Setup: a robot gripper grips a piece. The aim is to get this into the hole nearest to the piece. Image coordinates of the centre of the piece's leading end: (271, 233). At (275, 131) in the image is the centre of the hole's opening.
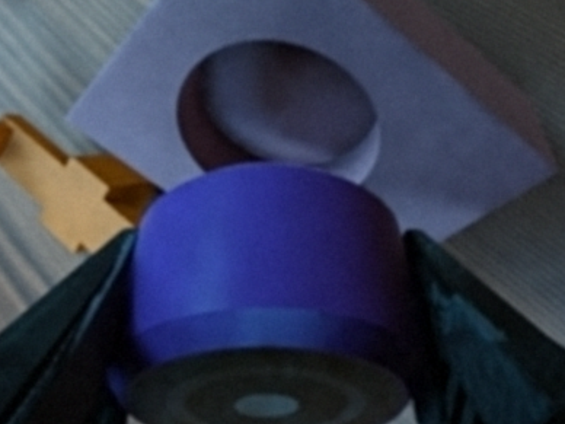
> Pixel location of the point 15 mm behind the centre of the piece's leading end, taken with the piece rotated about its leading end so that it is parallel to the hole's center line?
(251, 308)
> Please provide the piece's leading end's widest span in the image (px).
237
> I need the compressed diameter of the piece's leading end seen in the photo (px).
134
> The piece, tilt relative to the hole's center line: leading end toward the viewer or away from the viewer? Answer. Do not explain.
toward
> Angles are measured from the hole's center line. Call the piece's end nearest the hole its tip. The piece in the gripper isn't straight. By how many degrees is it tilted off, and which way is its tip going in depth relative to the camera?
7°, tip toward the camera
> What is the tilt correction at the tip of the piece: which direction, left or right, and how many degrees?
Right, 12°
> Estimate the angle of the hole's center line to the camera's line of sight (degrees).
40
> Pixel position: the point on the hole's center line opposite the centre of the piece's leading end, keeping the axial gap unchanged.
(242, 228)
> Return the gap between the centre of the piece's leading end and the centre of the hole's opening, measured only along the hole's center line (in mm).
28.8
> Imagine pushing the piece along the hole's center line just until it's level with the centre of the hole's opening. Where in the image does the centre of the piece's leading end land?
(298, 134)
